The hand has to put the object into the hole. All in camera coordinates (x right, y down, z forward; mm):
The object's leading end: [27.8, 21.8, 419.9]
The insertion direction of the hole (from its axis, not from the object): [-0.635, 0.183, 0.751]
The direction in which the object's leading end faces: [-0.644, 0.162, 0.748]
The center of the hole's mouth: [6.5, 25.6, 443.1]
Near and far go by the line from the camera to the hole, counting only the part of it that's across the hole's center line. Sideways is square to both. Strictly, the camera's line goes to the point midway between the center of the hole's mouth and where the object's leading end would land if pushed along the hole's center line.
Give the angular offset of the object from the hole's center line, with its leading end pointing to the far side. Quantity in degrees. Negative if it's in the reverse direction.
-0.4
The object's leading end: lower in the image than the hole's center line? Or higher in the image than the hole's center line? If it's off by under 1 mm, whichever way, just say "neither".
lower
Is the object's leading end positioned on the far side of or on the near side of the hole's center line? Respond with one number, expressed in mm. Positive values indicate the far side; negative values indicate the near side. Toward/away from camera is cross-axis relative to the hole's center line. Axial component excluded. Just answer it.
1
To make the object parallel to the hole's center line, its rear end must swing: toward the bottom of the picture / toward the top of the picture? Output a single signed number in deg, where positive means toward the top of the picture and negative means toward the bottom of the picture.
1.3
